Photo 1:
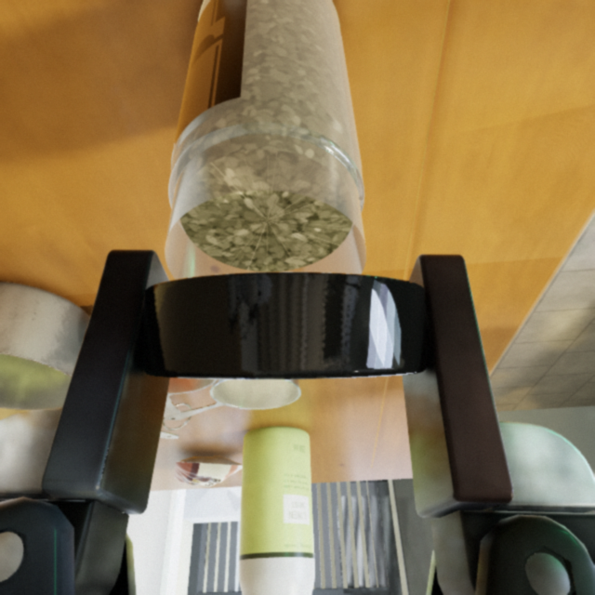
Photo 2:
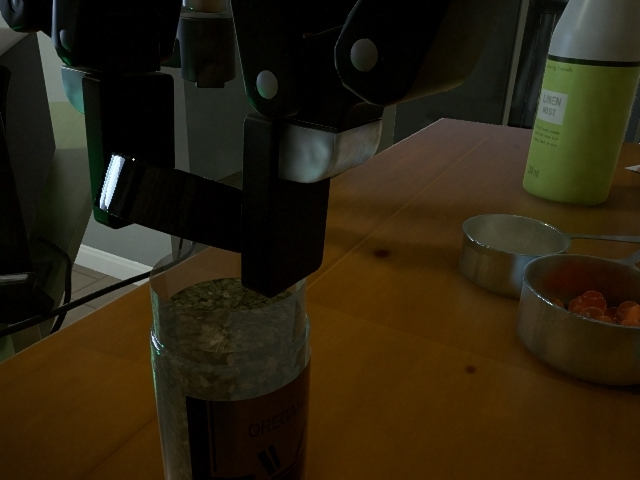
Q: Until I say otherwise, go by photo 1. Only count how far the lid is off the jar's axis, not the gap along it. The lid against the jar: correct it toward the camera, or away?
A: away
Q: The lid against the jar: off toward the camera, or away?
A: toward the camera
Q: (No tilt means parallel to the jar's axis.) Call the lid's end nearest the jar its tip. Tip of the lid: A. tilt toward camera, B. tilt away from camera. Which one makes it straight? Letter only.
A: B
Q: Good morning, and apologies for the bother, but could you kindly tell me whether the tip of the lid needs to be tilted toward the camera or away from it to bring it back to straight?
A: Away
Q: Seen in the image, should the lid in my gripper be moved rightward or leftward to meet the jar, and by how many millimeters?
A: Leftward, 3.5 mm
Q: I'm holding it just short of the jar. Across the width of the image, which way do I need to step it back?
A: To the left.
